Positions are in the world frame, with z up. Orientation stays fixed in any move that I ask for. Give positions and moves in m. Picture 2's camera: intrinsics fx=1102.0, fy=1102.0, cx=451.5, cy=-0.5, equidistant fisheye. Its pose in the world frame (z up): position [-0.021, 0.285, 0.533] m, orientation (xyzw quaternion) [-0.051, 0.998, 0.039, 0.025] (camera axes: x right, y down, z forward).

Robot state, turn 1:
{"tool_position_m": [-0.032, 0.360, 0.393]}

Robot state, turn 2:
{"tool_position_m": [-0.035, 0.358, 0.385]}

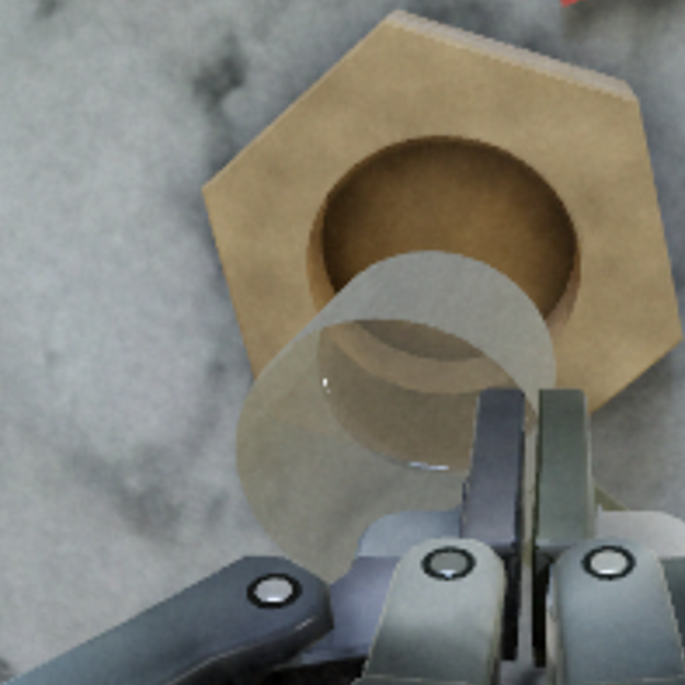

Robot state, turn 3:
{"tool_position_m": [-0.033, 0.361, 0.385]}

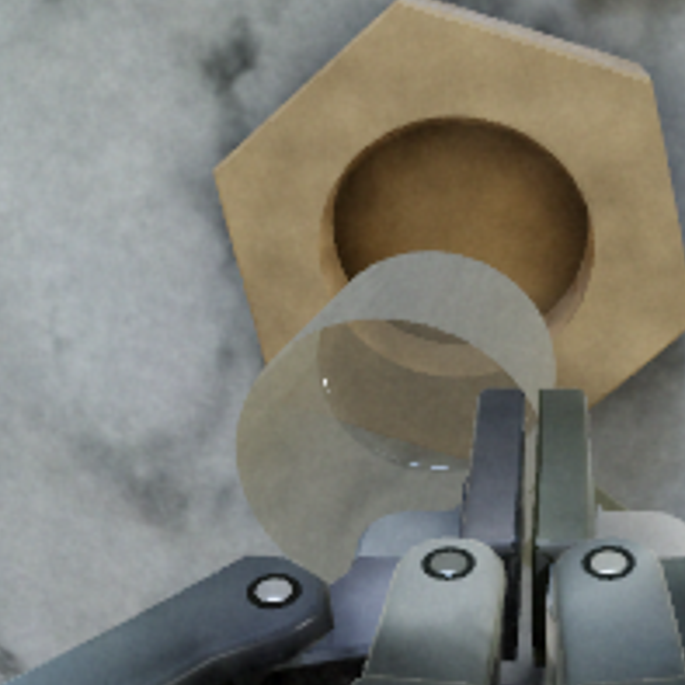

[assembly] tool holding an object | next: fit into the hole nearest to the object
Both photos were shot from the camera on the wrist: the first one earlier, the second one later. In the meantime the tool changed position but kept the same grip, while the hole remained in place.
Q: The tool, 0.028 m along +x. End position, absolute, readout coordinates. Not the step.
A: [-0.005, 0.361, 0.385]
